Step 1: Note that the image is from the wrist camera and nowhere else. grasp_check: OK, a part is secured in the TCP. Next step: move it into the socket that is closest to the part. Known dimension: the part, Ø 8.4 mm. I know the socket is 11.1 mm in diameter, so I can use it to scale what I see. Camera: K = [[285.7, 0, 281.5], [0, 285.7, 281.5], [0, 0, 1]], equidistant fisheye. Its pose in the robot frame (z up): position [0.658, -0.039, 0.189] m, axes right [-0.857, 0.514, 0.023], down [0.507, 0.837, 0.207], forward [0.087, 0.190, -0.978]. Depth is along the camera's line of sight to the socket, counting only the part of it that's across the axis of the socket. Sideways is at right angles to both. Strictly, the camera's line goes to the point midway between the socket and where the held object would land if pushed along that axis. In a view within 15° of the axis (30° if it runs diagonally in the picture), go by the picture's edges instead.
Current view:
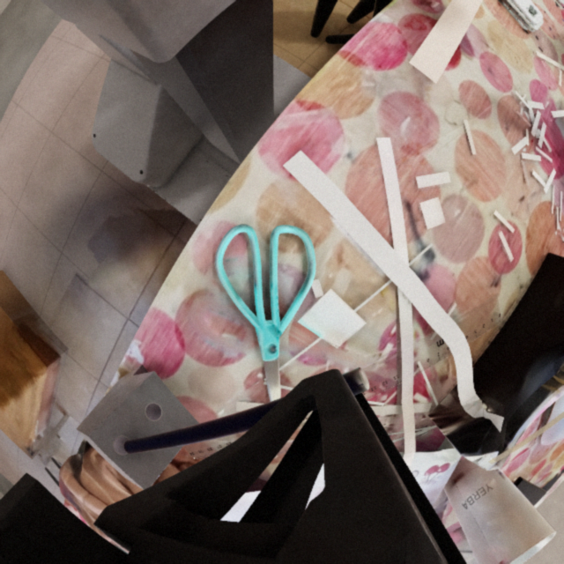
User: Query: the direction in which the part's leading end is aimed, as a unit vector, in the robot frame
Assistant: [0.98, 0.01, -0.21]

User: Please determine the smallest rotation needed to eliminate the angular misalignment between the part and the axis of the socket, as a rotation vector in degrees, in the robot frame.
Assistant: [0, 18, -1]

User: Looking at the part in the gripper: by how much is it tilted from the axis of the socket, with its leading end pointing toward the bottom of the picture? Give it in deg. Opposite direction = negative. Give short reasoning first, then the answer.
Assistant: Leading end at (129, 447)
50 mm back along its center line: (184, 436)
If it were straight, that would be at (168, 461)
The difference has a component of 29.6 px toward the top of the picture
At about 2.1 px/mm, that's 29.6 / 2.1 = 14.1 mm
Its back end leans asin(14.1 / 50) = 16° that way, so its leading end points toward the bottom of the picture
Answer: 16

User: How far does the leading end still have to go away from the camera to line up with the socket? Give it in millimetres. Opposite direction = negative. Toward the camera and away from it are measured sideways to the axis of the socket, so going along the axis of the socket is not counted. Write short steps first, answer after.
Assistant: Leading end at (129, 447), socket at (122, 445)
Gap along the axis ≈ 4.5 mm
Pushed straight in, it lands at (127, 446)
Its miss has a component of 4.6 px further from the camera
Scale that way ≈ 1.61 px/mm
Offset = 4.6 / 1.61 = 2.9 mm
Answer: -2.9

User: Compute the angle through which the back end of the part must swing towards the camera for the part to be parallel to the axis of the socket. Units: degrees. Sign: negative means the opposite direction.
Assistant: 7

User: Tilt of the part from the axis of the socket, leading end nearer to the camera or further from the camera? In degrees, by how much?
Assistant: nearer, 7°

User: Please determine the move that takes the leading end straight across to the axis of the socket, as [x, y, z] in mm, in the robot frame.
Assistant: [0.9, -2.3, 1.6]
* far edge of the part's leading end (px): (135, 449)
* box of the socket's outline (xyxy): [113, 436, 130, 454]
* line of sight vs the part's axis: 32°
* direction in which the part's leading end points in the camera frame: [-0.84, 0.46, 0.30]
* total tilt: 18°
